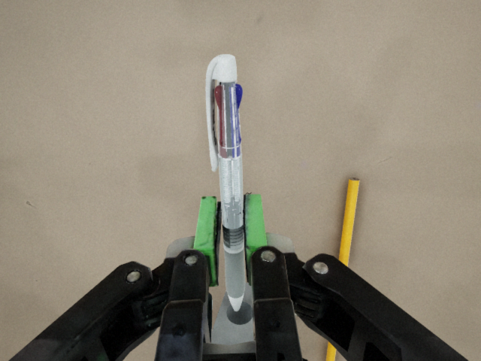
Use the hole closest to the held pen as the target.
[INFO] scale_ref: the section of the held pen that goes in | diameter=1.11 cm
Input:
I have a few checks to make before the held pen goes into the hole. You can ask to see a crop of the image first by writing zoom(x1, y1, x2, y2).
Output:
zoom(190, 260, 290, 360)
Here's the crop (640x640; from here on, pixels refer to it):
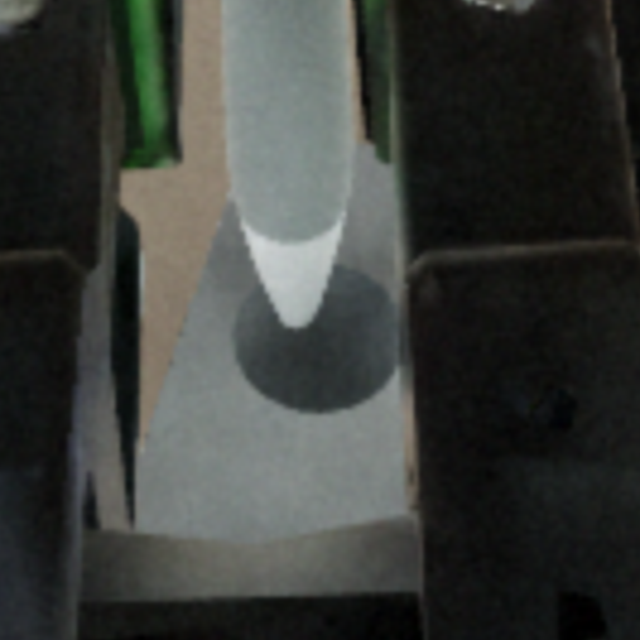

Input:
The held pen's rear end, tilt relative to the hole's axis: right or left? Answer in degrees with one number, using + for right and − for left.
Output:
-0.9

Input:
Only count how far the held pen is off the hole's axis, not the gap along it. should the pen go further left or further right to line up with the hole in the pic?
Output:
further right

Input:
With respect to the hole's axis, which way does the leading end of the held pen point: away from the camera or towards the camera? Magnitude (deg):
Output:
towards, 0.1°

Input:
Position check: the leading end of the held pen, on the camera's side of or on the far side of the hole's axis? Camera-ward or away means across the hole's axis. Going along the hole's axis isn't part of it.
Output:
far side

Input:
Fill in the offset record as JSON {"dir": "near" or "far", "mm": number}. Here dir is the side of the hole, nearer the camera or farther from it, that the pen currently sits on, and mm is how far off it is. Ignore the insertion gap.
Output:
{"dir": "far", "mm": 2}
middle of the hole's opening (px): (318, 335)
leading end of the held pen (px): (296, 313)
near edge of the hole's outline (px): (320, 413)
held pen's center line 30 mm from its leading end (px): (287, 88)
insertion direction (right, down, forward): [0.00, 0.85, 0.52]
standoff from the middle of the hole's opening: 1 mm
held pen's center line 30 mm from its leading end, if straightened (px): (293, 88)
